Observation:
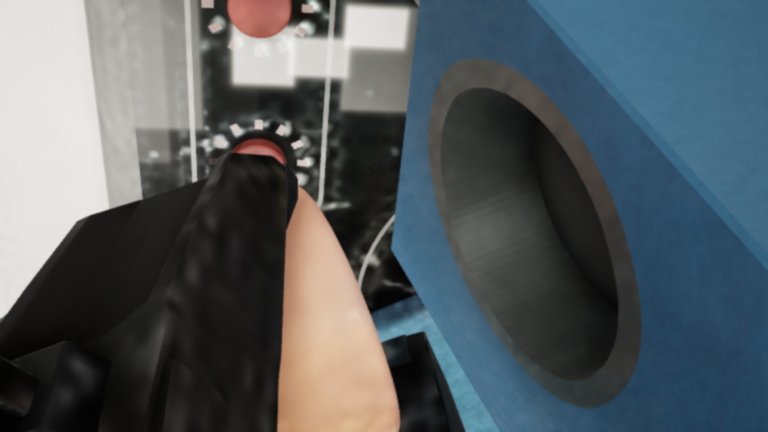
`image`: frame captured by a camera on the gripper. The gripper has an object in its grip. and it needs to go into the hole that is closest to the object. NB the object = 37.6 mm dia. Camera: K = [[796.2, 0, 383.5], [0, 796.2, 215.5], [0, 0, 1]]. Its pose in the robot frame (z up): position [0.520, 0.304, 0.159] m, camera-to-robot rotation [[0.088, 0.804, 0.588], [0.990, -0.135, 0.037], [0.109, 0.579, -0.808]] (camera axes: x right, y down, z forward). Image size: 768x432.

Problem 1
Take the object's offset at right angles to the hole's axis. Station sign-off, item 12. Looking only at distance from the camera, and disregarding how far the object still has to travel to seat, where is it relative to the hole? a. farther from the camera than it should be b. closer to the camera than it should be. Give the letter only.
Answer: a
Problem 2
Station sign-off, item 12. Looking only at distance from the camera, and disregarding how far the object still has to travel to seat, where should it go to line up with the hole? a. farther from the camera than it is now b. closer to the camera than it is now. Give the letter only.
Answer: b
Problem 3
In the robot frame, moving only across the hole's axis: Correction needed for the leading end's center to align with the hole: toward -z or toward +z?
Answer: +z
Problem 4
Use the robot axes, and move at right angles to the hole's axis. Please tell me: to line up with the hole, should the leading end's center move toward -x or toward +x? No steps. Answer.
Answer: -x
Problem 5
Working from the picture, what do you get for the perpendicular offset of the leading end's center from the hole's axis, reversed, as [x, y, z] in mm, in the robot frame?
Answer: [-9.5, 3.1, 8.9]
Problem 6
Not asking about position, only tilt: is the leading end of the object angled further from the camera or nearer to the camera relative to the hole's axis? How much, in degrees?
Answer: 4.3° nearer
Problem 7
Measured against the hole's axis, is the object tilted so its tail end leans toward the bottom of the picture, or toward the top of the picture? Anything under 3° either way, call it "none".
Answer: none
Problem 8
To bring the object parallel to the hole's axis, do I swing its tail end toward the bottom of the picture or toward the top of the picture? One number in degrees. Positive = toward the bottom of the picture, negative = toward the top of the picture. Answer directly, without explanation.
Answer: -0.6
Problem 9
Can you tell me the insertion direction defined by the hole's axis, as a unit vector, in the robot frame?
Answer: [-0.01, 0.94, -0.34]
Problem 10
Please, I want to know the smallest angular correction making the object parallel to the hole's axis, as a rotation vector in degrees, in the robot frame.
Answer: [-3, -1, -3]
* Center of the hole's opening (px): (516, 236)
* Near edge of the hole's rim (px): (594, 204)
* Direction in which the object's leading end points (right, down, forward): [0.90, -0.36, 0.23]
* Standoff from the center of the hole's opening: 21 mm
